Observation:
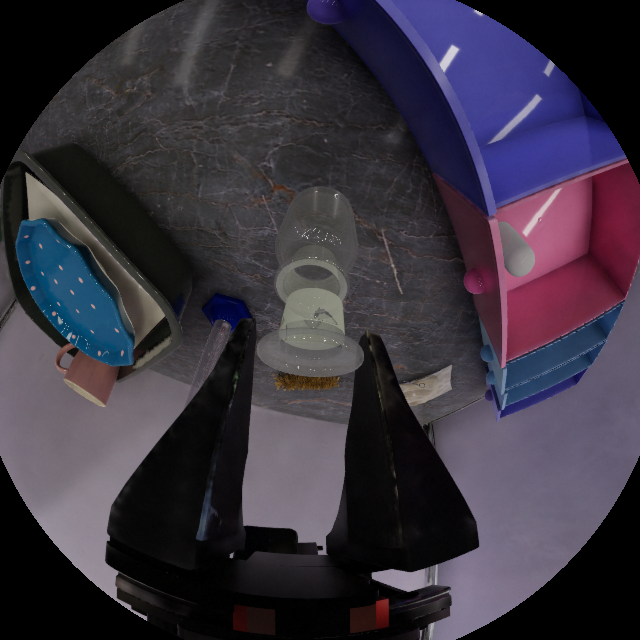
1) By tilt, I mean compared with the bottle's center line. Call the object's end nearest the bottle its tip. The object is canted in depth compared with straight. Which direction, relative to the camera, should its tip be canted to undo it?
Away from the camera
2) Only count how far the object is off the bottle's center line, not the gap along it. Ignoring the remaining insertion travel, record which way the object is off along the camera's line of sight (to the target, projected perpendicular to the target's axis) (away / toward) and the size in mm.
Toward, 3 mm
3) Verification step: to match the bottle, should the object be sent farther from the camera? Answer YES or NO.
YES
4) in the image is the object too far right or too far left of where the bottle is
too far right
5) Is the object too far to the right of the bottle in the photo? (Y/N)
Y
